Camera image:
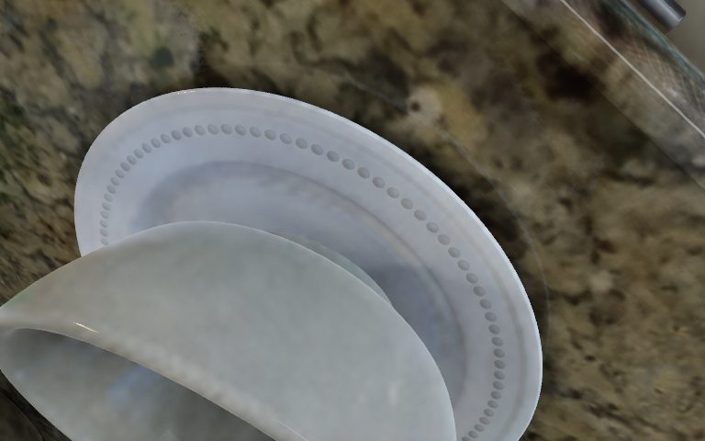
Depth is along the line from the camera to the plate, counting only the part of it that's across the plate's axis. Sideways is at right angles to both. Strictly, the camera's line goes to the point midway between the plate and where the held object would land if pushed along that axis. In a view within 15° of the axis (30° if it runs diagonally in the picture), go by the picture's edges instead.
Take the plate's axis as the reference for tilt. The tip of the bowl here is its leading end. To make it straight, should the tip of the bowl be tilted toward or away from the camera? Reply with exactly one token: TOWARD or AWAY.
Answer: AWAY
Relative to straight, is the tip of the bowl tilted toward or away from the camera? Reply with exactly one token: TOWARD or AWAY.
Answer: TOWARD
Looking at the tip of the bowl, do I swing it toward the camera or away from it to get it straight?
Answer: Away
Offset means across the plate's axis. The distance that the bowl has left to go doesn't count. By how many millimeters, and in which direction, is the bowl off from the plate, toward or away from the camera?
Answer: 33 mm toward the camera
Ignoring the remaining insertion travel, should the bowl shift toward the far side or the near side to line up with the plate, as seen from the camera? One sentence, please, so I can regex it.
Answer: It should shift toward the far side.
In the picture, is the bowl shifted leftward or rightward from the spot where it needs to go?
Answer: It's shifted rightward.
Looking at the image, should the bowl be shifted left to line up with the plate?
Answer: Yes
